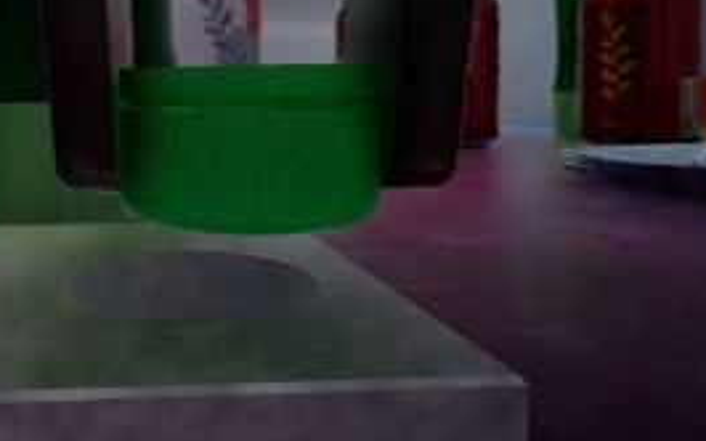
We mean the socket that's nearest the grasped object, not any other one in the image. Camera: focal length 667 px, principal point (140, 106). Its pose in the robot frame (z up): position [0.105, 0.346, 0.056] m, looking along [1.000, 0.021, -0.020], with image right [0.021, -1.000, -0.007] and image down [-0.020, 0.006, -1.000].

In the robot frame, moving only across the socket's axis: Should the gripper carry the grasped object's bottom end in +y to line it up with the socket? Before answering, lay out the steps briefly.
Move right ≈ -6.2 mm, along [-0.09, -1.00, 0.00]
Move away from the camera ≈ 3.6 mm, along [1.00, -0.09, 0.00]
y: -6.2 × -1.0 + 3.6 × -0.09 = 5.9 mm
So: Yes
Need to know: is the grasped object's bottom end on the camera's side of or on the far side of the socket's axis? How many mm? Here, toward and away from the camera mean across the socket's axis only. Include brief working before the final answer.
Lower end at (245, 210), socket at (192, 279)
Gap along the axis ≈ 9.1 mm
Pushed straight in, it lands at (245, 289)
Its miss has a component of 8.7 px towards the camera
Scale that way ≈ 2.43 px/mm
Offset = 8.7 / 2.43 = 3.6 mm
So: Camera's side, 3.6 mm
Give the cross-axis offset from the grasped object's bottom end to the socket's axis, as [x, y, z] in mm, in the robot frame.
[4.2, 5.9, 0.0]
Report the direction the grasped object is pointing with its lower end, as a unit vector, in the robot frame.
[0.02, -0.01, -1.00]
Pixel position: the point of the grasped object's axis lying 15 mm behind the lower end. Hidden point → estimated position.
(243, 79)
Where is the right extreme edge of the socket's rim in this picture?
(319, 282)
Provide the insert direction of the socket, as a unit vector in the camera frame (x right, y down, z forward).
[0.01, 1.00, 0.02]
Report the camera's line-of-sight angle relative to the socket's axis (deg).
74°
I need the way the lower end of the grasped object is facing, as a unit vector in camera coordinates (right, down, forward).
[0.02, 1.00, 0.04]
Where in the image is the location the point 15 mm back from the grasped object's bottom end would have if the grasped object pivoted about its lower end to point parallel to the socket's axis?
(244, 79)
